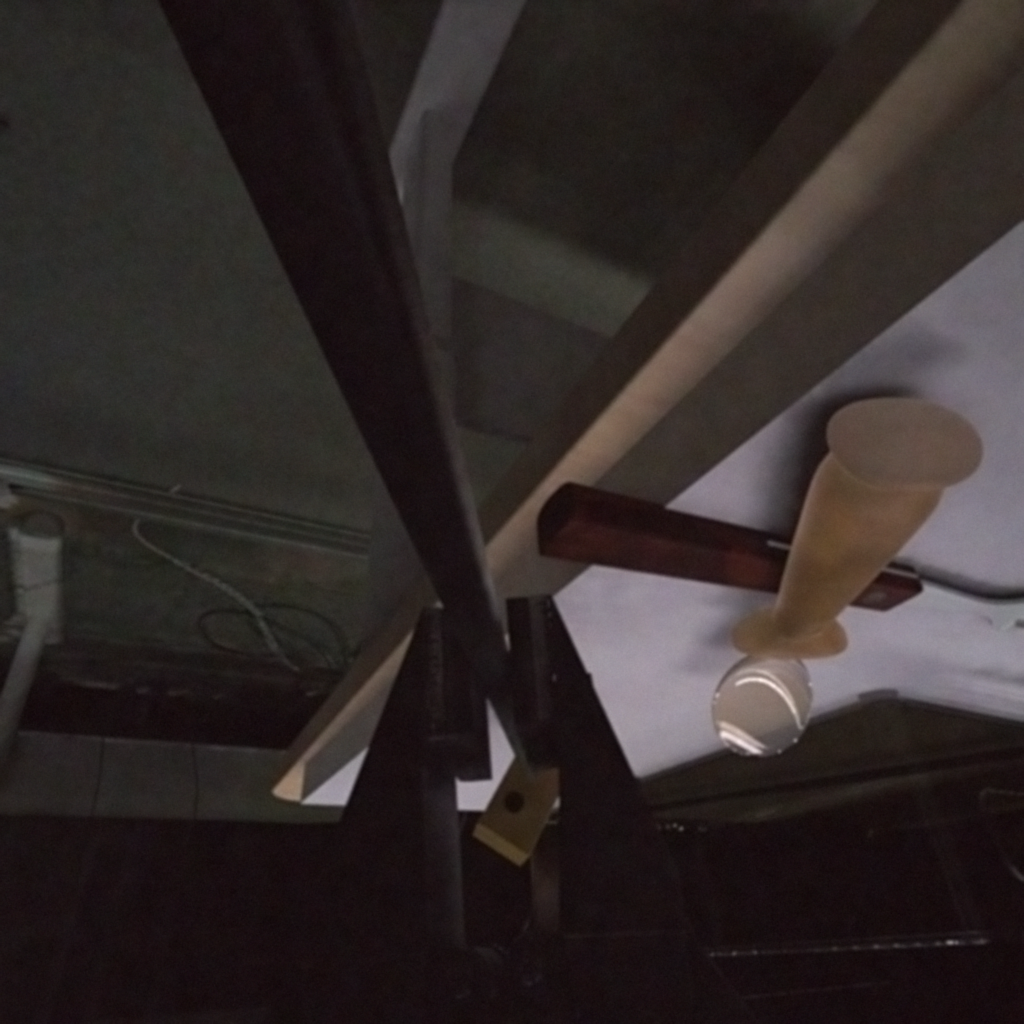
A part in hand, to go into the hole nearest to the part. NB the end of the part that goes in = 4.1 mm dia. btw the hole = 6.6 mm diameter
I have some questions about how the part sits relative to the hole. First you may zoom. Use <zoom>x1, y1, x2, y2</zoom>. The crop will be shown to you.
<zoom>460, 740, 570, 850</zoom>
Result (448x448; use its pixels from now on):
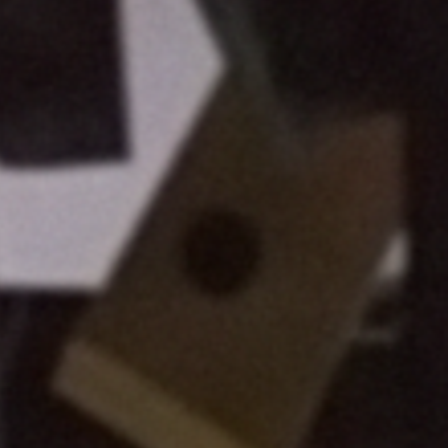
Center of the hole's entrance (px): (220, 251)
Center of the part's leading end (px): (292, 151)
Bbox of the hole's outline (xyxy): [178, 206, 262, 297]
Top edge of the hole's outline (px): (220, 206)
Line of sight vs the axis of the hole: 13 degrees

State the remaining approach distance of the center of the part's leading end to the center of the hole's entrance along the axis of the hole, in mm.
Unclear when looking along the axis: probably 0 to 9 mm. A side view would settle it.
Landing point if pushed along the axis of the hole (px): (289, 155)
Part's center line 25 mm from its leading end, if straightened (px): (338, 69)

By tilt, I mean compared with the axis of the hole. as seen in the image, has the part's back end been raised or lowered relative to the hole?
it's been lowered.

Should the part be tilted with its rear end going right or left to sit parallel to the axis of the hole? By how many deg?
10 degrees right

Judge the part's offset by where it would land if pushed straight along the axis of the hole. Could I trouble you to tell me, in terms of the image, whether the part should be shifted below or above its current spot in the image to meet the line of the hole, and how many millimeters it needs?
Below, 7.2 mm
